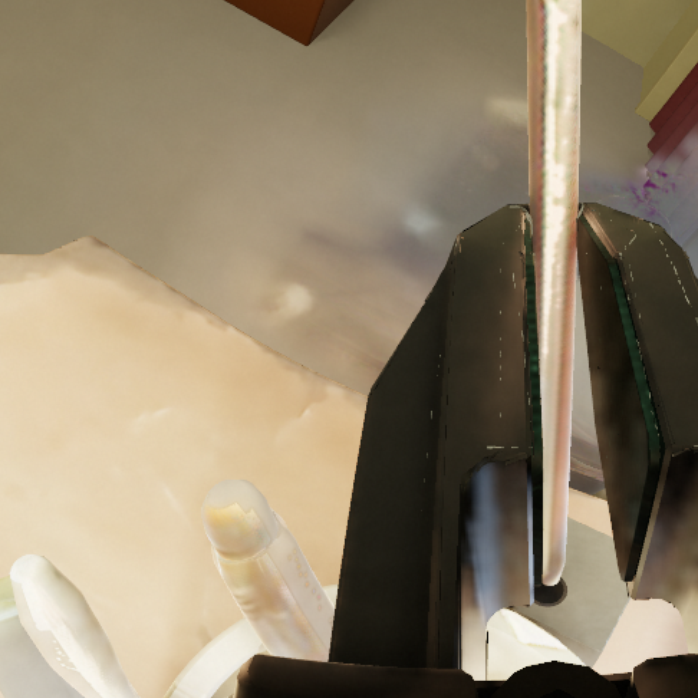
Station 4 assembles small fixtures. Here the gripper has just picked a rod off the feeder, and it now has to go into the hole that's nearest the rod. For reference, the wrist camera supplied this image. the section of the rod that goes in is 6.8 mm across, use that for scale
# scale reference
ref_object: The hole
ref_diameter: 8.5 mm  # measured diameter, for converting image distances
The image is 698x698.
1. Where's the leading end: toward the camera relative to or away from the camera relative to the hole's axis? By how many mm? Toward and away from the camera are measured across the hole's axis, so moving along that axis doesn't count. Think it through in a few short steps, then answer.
Leading end at (549, 577), hole at (546, 588)
Gap along the axis ≈ 2.4 mm
Pushed straight in, it lands at (548, 581)
Its miss has a component of 7.2 px away from the camera
Scale that way ≈ 3.43 px/mm
Offset = 7.2 / 3.43 = 2.1 mm
Answer: 2.1 mm away
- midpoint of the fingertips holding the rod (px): (551, 217)
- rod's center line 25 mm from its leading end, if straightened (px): (569, 523)
